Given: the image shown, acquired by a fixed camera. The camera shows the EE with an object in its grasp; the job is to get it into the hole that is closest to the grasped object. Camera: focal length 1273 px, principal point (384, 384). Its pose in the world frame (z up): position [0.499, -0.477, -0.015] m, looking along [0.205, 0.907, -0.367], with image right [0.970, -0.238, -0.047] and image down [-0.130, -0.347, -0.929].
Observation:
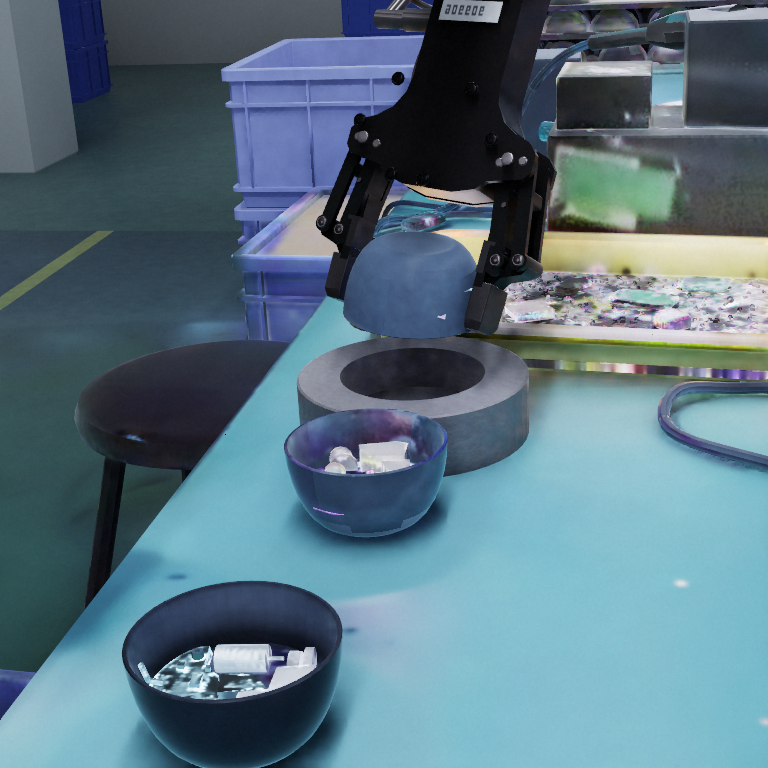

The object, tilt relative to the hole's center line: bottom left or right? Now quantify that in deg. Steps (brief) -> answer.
Bottom at (414, 313)
30 mm back along its center line: (416, 247)
If it were straight, that would be at (411, 246)
The difference has a component of 4.9 px right
At about 2.35 px/mm, that's 4.9 / 2.35 = 2.1 mm
Its rear end leans asin(2.1 / 30) = 4° that way, so its bottom points left
Answer: Left, 4°

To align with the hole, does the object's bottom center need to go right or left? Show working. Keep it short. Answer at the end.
Bottom at (414, 313), hole at (412, 372)
Gap along the axis ≈ 26.1 mm
Pushed straight in, it lands at (416, 369)
Its miss has a component of 4.2 px right
Scale that way ≈ 2.27 px/mm
Offset = 4.2 / 2.27 = 1.9 mm
Answer: Left

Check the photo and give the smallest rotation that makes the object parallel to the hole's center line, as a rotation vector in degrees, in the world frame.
[-3, -3, 0]

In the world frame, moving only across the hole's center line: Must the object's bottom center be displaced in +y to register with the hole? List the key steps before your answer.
Move right ≈ -1.8 mm, along [0.97, -0.25, 0.00]
Move away from the camera ≈ -3.5 mm, along [0.25, 0.97, 0.00]
y: -1.8 × -0.25 + -3.5 × 0.97 = -2.9 mm
Answer: No

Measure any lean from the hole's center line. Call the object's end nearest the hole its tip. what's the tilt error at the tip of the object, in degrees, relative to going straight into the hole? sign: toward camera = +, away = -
-2°

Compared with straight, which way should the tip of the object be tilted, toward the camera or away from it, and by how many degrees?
Toward the camera, 2°

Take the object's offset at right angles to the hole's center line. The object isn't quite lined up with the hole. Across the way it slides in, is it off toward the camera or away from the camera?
away

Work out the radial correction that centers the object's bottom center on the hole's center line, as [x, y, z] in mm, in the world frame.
[-2.6, -2.9, 0.0]

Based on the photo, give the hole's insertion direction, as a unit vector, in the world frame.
[0.00, 0.00, -1.00]

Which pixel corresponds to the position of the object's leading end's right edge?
(485, 315)

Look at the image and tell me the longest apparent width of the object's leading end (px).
142 px

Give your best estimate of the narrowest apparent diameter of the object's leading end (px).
49 px

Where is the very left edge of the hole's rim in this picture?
(339, 375)

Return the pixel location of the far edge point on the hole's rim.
(411, 347)

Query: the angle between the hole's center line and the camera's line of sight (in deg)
69°

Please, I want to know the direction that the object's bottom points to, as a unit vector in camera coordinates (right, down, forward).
[-0.02, 0.92, 0.40]

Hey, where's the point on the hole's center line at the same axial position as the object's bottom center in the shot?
(410, 316)
